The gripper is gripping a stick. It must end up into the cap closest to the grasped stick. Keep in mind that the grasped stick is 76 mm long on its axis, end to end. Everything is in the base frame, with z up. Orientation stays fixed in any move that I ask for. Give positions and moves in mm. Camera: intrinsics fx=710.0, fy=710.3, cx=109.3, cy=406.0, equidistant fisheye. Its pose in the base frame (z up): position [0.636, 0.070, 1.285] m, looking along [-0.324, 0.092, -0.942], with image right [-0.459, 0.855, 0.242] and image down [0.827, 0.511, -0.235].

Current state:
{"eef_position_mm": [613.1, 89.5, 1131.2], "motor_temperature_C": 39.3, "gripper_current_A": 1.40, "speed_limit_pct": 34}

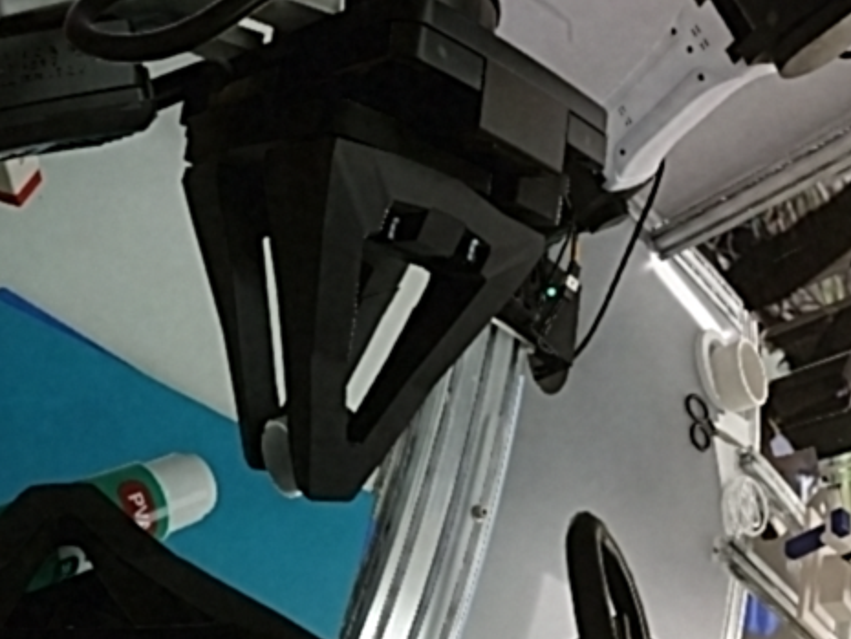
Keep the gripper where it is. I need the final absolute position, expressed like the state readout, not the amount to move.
[613.1, 89.5, 1131.2]
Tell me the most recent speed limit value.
34%
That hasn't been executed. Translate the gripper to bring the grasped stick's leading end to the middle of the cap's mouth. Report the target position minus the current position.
[-13.6, 14.3, 8.6]
